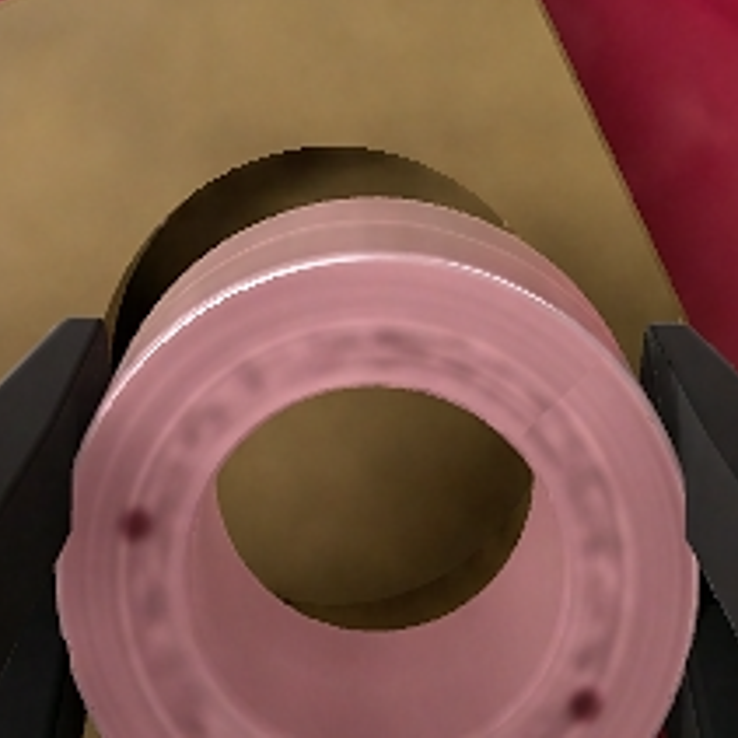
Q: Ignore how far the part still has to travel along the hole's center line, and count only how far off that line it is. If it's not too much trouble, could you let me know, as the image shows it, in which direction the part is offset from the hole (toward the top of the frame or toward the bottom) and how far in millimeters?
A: Toward the bottom of the frame, 2.1 mm

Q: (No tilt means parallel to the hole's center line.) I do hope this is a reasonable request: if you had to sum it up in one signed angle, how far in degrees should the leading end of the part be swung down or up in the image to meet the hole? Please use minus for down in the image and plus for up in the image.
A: -8°

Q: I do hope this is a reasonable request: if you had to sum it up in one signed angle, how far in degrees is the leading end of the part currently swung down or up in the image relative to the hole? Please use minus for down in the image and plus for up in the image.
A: +8°

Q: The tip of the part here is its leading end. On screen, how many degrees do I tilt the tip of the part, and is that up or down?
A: 8°, down

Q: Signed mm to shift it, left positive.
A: 3.2 mm

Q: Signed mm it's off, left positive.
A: -3.2 mm

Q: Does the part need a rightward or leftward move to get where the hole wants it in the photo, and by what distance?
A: Leftward, 3.2 mm
